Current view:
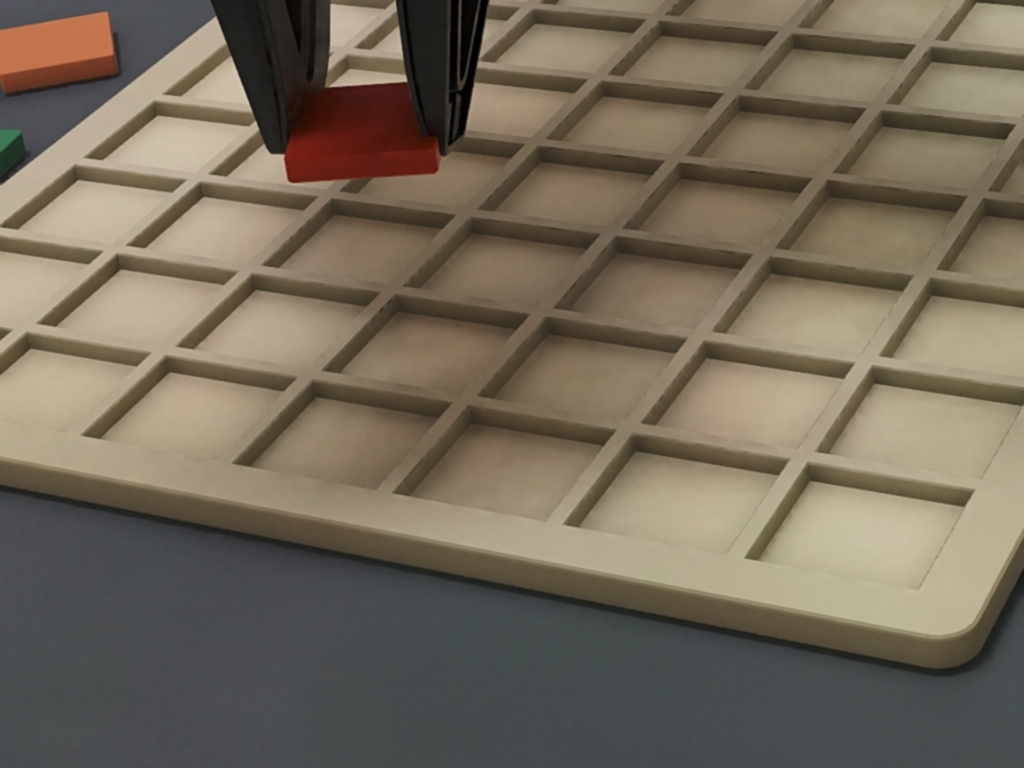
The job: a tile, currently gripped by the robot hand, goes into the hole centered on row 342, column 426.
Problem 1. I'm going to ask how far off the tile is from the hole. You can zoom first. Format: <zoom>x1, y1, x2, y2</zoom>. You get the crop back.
<zoom>210, 110, 600, 500</zoom>
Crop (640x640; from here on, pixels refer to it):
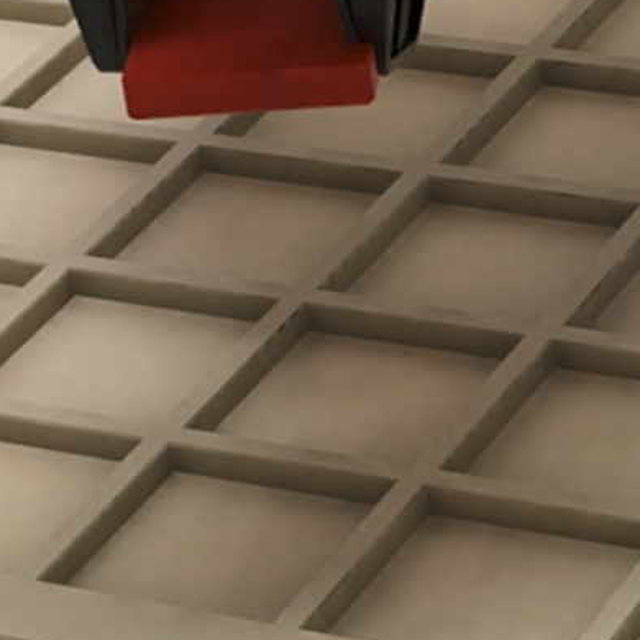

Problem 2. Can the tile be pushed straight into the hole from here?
No. Twist the tile 21.9° clockwise, as seen from its back end. Move the tile 4.3 mm to the right and 10.6 mm toward the viewer. Then guide it straight in.

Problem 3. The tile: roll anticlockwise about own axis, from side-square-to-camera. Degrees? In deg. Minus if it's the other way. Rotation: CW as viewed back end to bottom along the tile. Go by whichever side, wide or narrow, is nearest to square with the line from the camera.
-10.8

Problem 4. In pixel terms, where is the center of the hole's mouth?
(355,381)

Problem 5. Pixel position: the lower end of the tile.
(264,54)

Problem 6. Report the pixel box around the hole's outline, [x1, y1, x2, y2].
[184, 302, 524, 464]

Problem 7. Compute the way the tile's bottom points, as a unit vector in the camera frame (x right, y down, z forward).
[0.11, 0.83, 0.54]

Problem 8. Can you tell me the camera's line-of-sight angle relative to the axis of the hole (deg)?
59.9

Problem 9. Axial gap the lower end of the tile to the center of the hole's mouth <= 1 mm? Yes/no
No

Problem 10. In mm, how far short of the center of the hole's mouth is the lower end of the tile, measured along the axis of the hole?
33.7 mm

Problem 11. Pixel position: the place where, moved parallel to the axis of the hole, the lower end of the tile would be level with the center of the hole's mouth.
(308,337)

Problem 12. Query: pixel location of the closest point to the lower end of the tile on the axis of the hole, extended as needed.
(313,94)

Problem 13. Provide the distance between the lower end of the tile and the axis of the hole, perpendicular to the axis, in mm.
11.4
